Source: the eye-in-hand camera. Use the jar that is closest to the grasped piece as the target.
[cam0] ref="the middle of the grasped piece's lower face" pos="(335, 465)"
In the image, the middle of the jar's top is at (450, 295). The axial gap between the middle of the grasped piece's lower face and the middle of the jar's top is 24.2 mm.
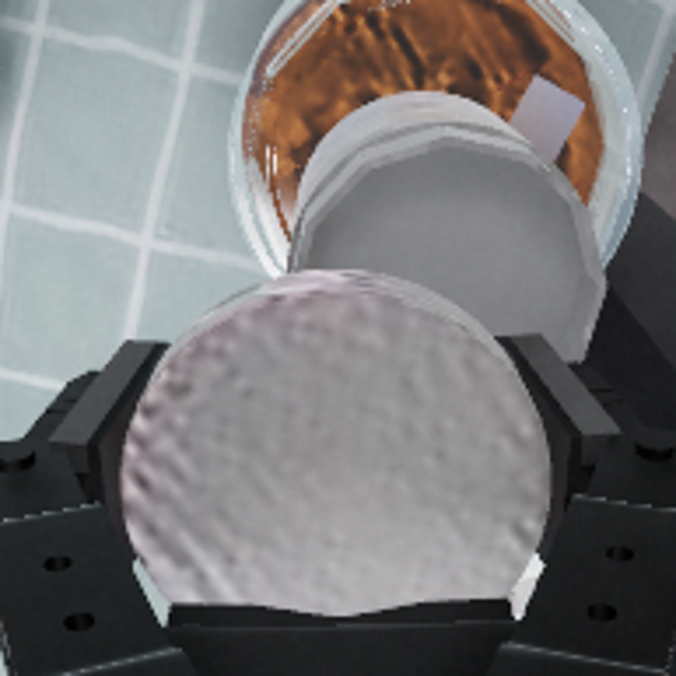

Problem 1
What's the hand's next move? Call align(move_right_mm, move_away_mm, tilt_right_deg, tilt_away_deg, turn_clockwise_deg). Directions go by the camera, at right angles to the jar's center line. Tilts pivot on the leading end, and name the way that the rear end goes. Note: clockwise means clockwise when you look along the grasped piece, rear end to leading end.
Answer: align(20.5, -11.5, 0, 5, 0)
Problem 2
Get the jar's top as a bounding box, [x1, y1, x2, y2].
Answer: [291, 139, 604, 434]
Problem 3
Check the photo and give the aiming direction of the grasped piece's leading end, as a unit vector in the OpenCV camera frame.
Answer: [-0.01, -0.22, 0.97]
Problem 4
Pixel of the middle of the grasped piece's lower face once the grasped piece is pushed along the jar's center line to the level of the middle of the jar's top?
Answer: (331, 387)
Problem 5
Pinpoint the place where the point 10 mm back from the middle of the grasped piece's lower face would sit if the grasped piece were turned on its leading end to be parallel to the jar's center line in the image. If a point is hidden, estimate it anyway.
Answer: (337, 504)
